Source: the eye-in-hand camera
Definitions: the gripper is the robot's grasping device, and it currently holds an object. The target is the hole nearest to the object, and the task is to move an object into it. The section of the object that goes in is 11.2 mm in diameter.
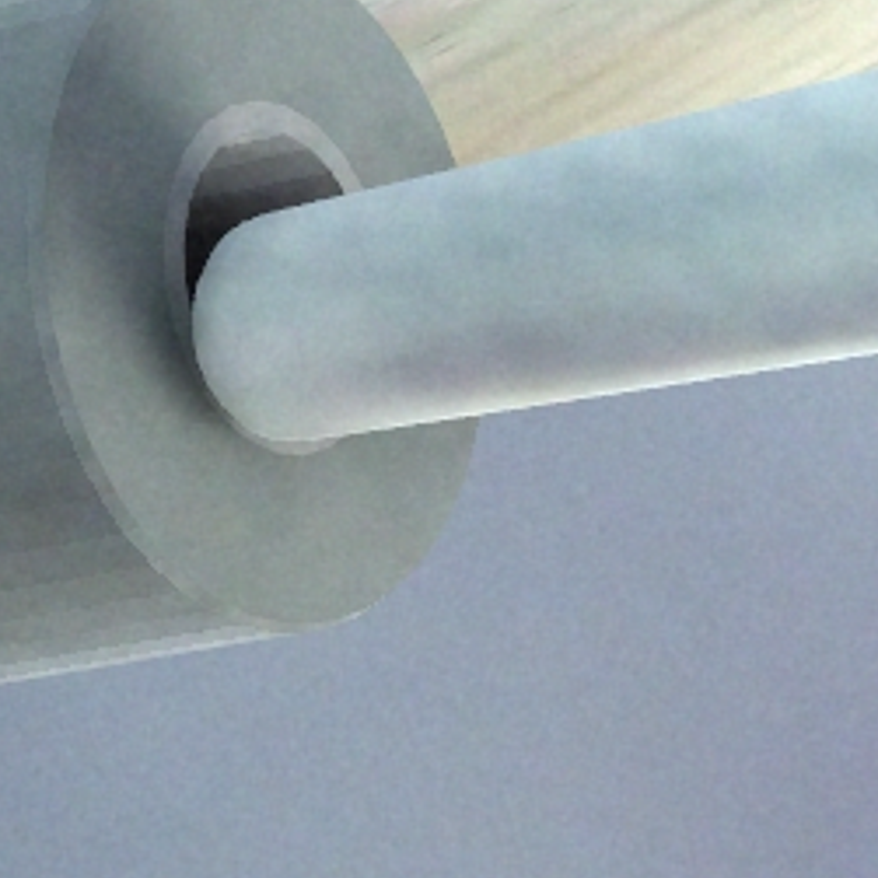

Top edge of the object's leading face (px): [234, 221]

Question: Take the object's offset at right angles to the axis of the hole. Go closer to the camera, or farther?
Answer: Farther.

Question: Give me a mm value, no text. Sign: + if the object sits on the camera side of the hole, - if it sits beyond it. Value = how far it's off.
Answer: 4.5
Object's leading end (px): [255, 332]

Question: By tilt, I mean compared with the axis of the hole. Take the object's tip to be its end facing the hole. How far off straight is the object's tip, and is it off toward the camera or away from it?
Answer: 3°, away from the camera

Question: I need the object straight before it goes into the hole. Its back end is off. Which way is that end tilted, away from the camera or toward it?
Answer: Toward the camera.
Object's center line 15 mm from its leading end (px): [537, 279]
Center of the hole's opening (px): [281, 276]
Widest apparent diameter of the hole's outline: 299 px
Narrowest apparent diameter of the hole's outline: 183 px
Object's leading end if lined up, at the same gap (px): [307, 271]
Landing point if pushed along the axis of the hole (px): [228, 337]
